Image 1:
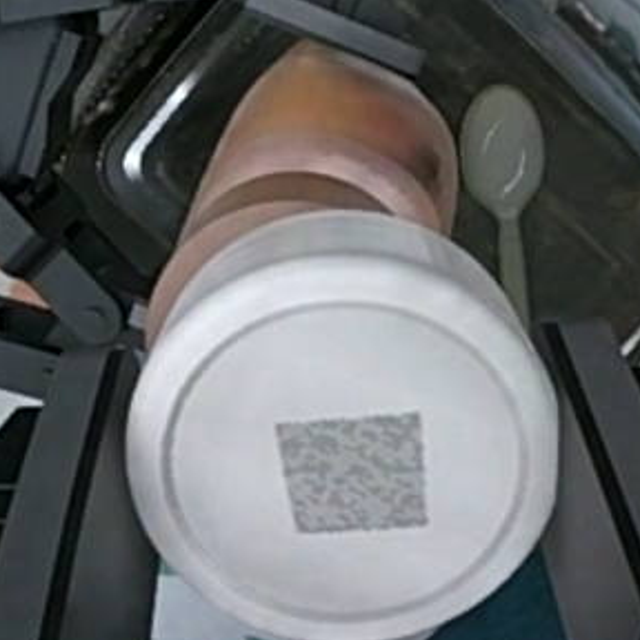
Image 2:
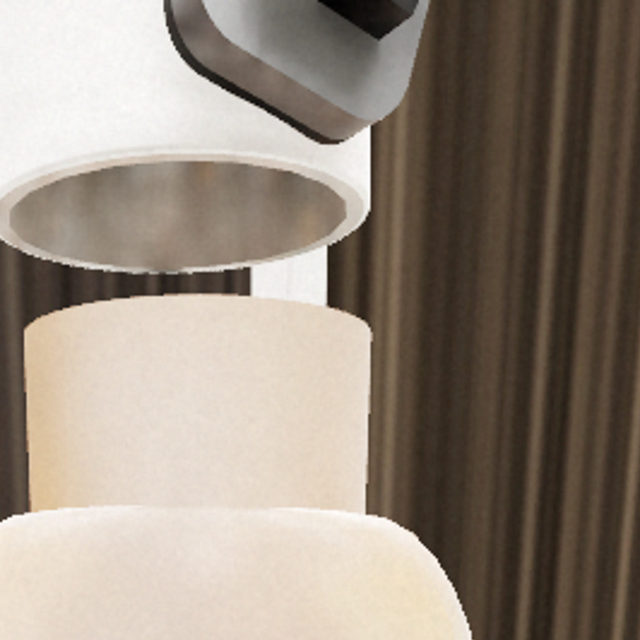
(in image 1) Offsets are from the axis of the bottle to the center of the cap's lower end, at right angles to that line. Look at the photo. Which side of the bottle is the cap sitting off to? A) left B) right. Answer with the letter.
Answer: B

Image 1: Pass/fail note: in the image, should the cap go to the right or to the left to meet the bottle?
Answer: To the left

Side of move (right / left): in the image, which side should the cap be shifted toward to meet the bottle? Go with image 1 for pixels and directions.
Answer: Left
